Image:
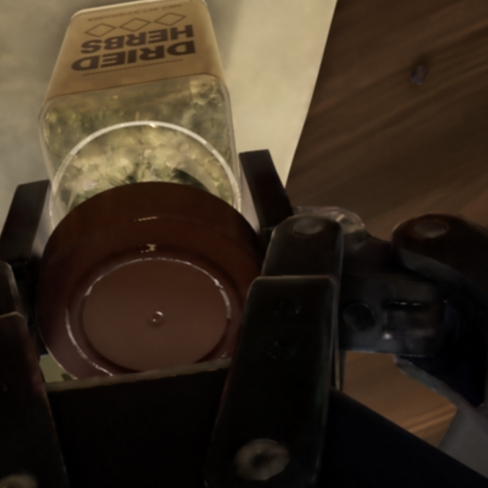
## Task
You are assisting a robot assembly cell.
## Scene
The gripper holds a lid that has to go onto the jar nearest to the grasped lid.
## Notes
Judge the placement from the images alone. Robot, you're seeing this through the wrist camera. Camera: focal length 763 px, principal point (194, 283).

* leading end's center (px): (154, 279)
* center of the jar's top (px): (145, 235)
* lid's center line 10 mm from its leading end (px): (155, 310)
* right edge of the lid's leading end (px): (266, 278)
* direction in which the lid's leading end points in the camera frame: [-0.06, -0.59, 0.80]
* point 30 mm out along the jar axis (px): (145, 327)
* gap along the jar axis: 5.0 mm
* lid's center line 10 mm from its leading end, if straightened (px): (154, 309)
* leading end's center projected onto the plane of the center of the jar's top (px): (154, 266)
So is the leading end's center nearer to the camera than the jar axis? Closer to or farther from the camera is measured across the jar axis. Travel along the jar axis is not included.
no
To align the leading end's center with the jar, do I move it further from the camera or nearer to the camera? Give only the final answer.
nearer
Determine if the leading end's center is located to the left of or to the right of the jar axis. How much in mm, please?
right, 1.7 mm
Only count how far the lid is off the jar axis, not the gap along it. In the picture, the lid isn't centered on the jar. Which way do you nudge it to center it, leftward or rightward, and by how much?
Leftward, 1.7 mm
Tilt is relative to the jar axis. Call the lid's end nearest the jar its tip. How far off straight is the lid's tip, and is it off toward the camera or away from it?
2°, toward the camera
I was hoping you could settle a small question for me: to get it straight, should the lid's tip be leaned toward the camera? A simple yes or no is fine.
No
